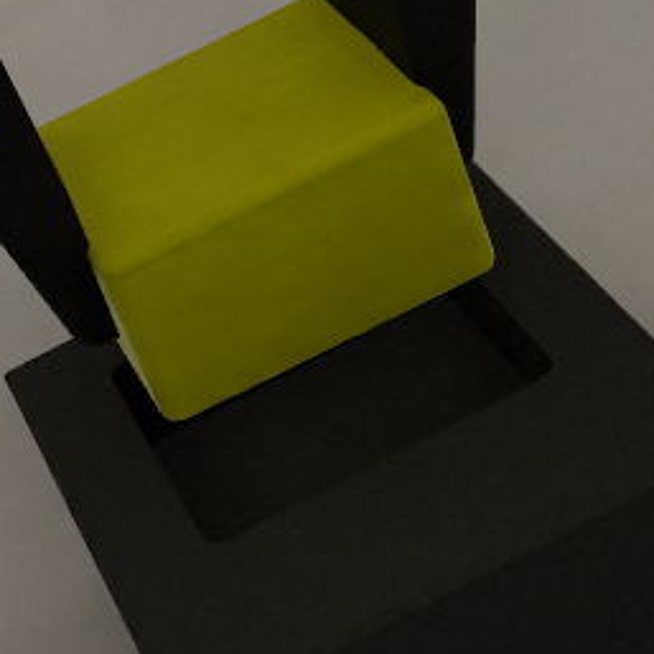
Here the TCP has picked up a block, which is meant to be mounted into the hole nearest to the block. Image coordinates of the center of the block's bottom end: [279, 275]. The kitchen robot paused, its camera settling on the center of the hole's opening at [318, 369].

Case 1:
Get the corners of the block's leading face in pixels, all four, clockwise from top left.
[79, 281], [374, 137], [504, 269], [171, 432]
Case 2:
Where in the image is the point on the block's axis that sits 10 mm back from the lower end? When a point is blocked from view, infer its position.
[238, 172]
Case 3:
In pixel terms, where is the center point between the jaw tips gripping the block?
[260, 235]
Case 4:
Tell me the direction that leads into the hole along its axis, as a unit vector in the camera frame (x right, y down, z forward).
[0.39, 0.74, 0.55]
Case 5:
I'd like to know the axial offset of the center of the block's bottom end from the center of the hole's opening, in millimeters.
8.3 mm
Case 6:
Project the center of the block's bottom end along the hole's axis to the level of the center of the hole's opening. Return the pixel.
[313, 355]
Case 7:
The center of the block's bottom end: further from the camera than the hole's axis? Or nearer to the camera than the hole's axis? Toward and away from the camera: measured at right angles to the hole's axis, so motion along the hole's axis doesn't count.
further
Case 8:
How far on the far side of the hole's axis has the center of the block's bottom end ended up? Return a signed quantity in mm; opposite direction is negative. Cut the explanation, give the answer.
2.2
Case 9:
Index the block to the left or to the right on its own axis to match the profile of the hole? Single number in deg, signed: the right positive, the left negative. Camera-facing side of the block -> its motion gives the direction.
0
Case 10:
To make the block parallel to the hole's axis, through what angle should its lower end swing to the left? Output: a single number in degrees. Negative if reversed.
-1
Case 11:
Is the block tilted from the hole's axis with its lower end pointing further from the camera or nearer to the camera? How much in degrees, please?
nearer, 1 degree
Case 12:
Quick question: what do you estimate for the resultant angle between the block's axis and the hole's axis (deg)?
2 degrees
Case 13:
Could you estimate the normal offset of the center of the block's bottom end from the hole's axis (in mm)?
2.2 mm
